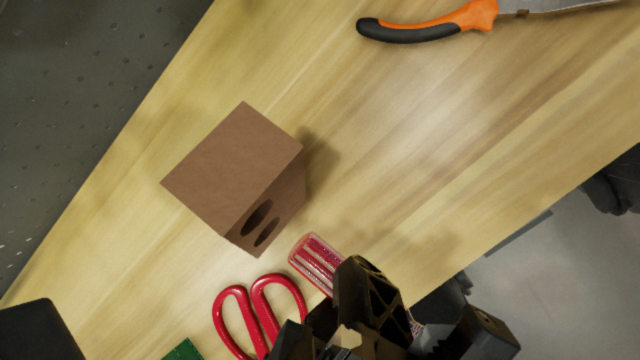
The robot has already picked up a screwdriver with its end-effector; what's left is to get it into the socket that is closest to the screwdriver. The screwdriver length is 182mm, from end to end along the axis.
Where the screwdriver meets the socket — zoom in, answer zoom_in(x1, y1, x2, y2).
zoom_in(220, 170, 360, 310)
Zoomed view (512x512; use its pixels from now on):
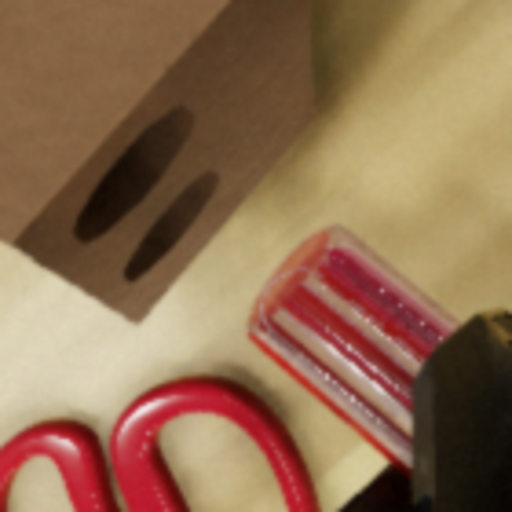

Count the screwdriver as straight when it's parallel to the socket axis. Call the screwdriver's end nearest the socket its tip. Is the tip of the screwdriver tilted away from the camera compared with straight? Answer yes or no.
yes

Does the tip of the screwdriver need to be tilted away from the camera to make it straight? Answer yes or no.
no

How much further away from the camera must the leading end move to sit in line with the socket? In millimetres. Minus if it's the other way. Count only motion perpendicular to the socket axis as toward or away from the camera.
-1.6

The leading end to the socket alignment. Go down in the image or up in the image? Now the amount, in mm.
2.4 mm down

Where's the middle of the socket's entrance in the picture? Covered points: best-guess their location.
(137, 172)

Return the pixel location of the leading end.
(286, 274)

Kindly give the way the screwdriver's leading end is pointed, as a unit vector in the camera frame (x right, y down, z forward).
[-0.77, -0.56, 0.30]

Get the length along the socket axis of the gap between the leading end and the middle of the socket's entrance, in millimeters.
27.1

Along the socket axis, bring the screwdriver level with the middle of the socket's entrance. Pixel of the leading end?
(150, 161)

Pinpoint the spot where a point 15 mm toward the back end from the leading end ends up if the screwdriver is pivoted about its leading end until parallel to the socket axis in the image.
(365, 338)
